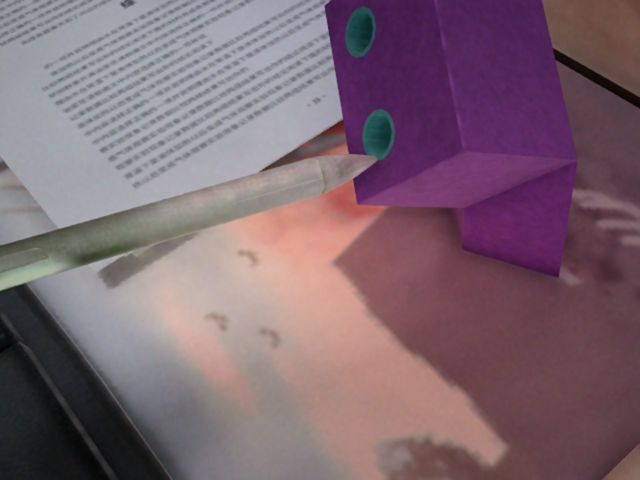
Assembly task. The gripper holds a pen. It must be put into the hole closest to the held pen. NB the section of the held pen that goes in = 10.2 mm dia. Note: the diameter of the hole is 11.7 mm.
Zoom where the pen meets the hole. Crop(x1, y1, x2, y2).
crop(250, 100, 460, 310)
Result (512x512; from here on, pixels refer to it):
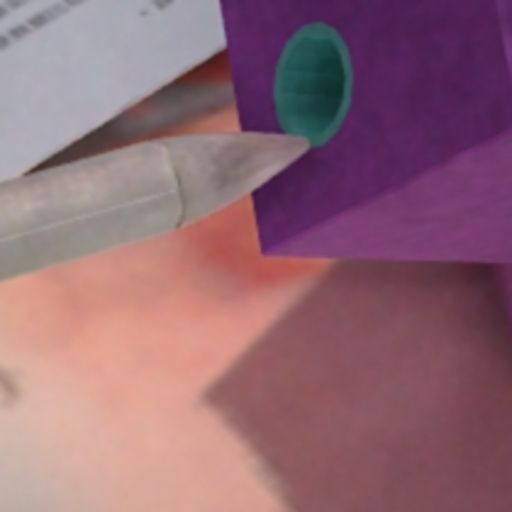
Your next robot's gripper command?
Tilt the pen's rear end 18° toward the top of the picture and 13° toward the viewer, pivoting on its leading end. Shift the pen 6 mm toward the top of the picture and 7 mm away from the viewer. Then guide it straight in.
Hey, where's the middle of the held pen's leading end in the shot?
(306, 143)
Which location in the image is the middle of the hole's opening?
(312, 85)
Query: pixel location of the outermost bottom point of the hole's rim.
(307, 137)
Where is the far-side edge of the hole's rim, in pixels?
(280, 83)
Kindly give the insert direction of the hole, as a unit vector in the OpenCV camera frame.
[0.82, 0.00, 0.57]
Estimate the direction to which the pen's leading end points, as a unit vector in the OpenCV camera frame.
[0.90, -0.29, 0.33]
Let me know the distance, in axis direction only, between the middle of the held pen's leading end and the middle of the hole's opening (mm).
5 mm
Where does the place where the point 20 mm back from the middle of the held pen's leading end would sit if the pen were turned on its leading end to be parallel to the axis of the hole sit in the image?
(157, 133)
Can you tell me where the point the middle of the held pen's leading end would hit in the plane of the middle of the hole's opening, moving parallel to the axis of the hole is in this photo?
(344, 145)
